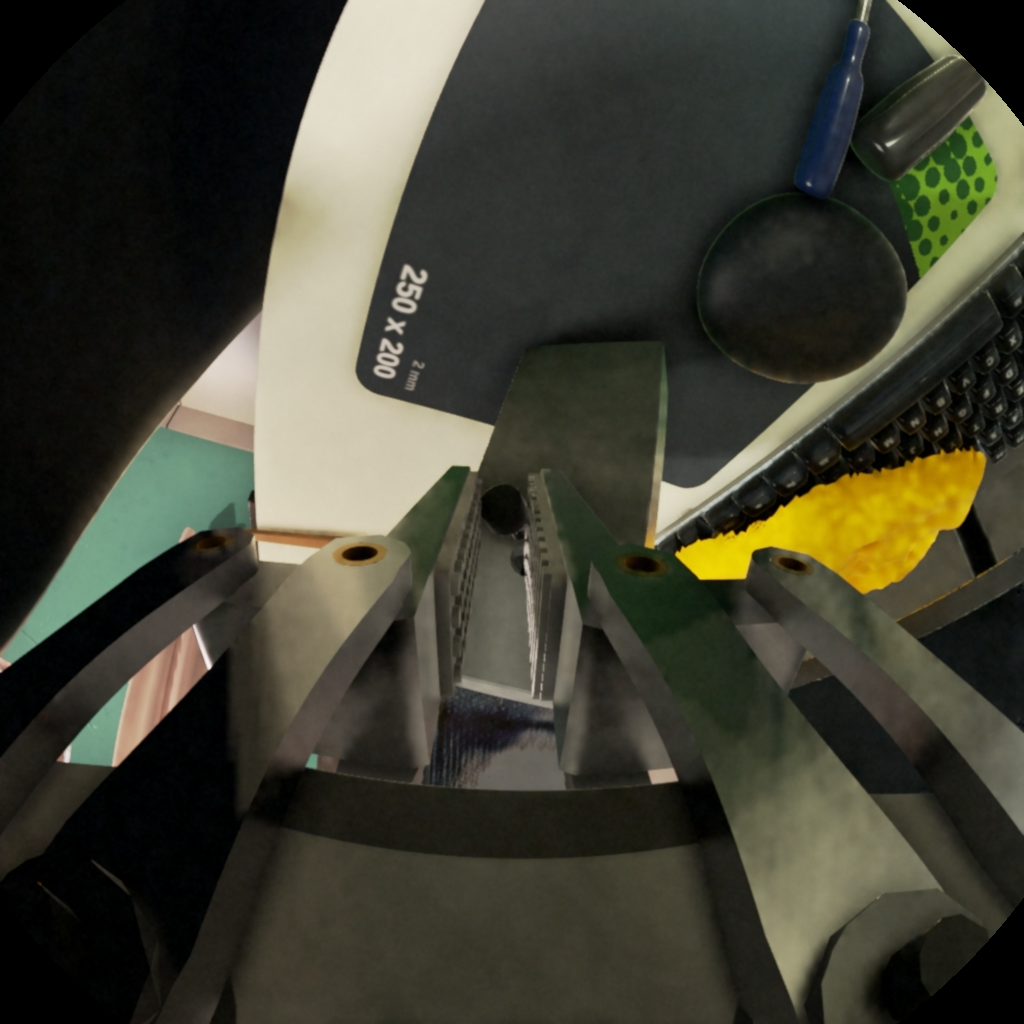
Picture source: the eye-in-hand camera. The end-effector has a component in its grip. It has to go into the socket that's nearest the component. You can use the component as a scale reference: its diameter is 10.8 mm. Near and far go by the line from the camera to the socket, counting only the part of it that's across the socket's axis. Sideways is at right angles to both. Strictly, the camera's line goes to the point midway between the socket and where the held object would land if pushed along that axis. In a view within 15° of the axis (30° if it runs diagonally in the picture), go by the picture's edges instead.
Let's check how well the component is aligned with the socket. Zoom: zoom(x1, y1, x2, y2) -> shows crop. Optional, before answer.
zoom(430, 490, 570, 630)
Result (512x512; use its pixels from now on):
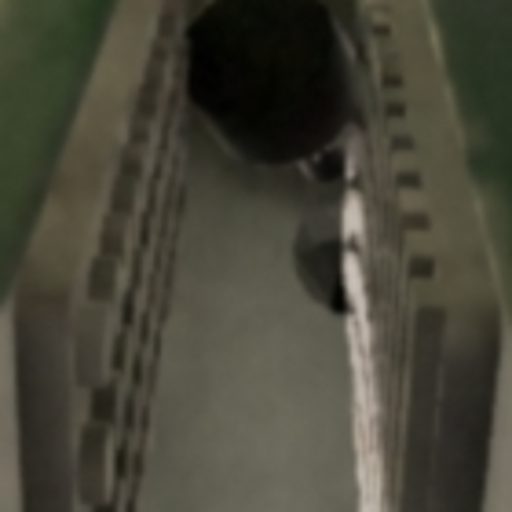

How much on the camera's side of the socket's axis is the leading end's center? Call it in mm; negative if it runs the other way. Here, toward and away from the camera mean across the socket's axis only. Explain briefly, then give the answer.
Leading end at (328,166), socket at (370,242)
Gap along the axis ≈ 4.1 mm
Pushed straight in, it lands at (344,193)
Its miss has a component of 55.6 px further from the camera
Scale that way ≈ 11.5 px/mm
Offset = 55.6 / 11.5 = 4.8 mm
=> -4.8

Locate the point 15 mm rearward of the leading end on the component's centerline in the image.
(257,51)

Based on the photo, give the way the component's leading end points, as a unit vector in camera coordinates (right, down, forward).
[0.32, 0.54, 0.78]

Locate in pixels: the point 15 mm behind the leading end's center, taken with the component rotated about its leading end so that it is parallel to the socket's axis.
(261,52)

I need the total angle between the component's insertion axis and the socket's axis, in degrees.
1°
